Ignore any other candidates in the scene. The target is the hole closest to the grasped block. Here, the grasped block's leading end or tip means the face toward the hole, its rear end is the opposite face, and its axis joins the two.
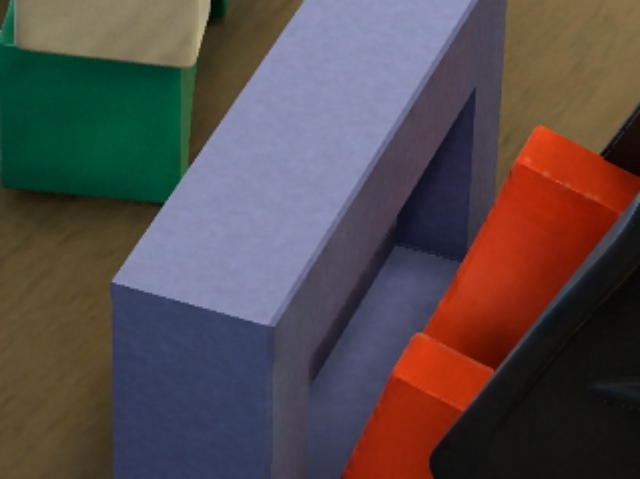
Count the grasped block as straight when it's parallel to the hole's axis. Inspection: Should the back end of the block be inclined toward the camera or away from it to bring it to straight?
The back end should be inclined 11° toward the camera.
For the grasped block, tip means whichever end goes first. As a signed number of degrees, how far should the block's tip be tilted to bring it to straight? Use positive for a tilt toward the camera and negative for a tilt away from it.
-11°
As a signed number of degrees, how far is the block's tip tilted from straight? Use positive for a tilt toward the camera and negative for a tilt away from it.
+11°
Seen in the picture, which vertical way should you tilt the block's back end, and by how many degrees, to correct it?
Up, 13°
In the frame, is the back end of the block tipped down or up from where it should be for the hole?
down
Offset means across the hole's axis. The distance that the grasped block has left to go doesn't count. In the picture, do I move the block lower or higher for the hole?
Move it lower in the picture.
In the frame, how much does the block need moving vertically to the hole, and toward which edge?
1 mm, toward the bottom edge
